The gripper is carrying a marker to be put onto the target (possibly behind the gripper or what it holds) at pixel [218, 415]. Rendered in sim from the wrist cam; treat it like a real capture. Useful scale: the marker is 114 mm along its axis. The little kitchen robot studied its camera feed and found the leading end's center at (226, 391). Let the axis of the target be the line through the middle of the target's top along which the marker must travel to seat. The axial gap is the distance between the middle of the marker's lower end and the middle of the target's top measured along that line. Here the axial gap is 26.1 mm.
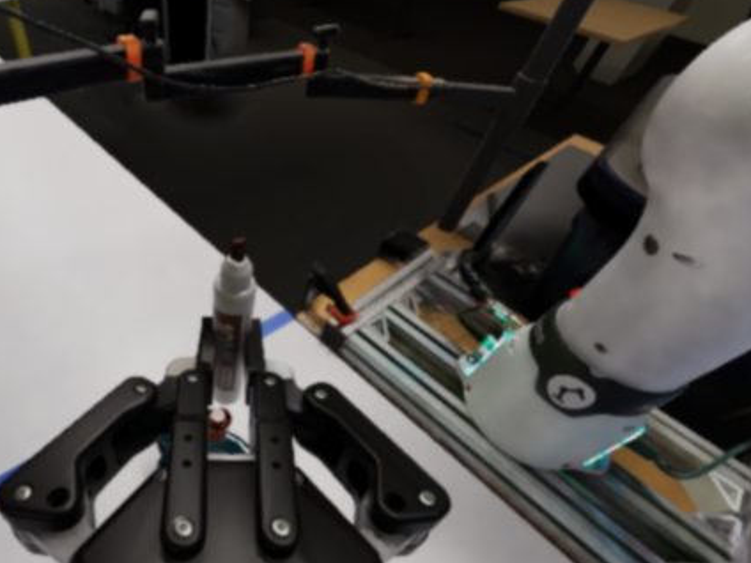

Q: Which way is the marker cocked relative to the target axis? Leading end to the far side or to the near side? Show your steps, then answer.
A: If it were straight, the marker would be seen about 31° from end-on
It's seen about 28° from end-on
Its top leans 31 - 28 = 3° to the near side, so its leading end points to the far side
=> Far side
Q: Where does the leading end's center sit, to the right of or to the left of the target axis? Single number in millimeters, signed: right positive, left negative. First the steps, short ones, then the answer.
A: Leading end at (226, 391), target at (218, 415)
Gap along the axis ≈ 26.1 mm
Pushed straight on, it lands at (223, 412)
Its miss has a component of 5.4 px right
Scale that way ≈ 1.58 px/mm
Offset = 5.4 / 1.58 = 3.4 mm
=> +3.4
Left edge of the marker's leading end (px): (210, 390)
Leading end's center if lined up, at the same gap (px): (220, 394)
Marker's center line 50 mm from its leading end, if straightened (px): (232, 338)
